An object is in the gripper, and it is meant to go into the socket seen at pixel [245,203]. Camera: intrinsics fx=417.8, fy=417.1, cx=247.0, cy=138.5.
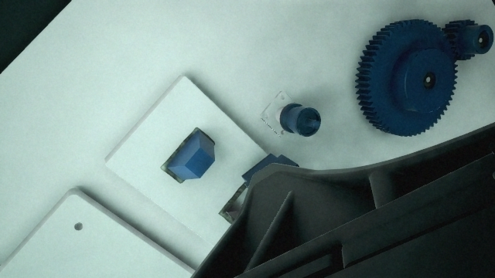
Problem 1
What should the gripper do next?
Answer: Swing the object's tail end 3.2° right, pivoting on its leading end. Move the object 6.6 mm left and 15.6 mm down in the image. Then guide it straight in.
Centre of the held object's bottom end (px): (260, 171)
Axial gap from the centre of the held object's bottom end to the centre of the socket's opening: 3.0 mm
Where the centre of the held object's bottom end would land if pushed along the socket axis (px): (258, 169)
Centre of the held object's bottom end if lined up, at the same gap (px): (247, 205)
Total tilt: 3.7°
